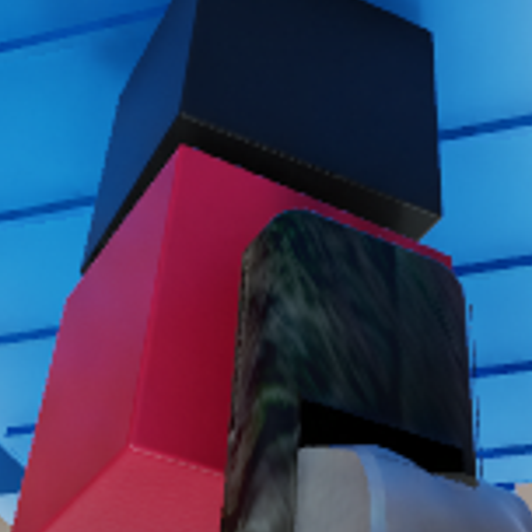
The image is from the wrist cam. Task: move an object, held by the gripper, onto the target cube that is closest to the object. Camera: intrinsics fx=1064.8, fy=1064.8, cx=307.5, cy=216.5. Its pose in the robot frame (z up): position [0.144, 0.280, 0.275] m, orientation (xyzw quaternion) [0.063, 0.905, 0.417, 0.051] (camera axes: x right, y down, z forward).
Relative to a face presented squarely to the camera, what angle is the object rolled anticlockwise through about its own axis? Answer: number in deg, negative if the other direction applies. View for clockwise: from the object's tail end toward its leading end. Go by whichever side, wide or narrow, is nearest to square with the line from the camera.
-24
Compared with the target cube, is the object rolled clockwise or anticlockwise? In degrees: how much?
2 degrees clockwise
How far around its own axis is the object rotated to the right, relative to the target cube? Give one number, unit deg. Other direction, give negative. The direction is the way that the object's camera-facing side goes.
+2
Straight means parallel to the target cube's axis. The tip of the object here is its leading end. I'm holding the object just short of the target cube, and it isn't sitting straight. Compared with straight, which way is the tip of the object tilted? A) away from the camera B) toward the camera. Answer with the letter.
B
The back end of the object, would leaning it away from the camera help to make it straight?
No
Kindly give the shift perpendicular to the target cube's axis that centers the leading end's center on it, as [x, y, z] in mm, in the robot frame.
[0.7, 2.4, 0.0]
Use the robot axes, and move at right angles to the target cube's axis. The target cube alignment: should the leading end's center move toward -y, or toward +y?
+y
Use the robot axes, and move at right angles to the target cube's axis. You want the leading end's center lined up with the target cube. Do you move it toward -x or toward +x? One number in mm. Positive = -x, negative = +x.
-1
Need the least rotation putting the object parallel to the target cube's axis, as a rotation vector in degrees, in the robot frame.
[1, -1, 0]
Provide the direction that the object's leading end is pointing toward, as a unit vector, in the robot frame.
[-0.02, -0.02, -1.00]
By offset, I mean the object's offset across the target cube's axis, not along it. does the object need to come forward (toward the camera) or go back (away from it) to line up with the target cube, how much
back, 3 mm
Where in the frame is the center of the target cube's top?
(253, 248)
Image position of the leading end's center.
(251, 277)
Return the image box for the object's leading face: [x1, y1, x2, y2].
[65, 140, 454, 380]
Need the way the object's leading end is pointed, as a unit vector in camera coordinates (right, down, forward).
[0.05, -0.78, 0.63]
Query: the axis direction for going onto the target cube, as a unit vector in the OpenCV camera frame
[0.04, -0.76, 0.65]
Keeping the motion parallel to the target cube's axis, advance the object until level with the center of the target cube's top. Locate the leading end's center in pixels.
(254, 236)
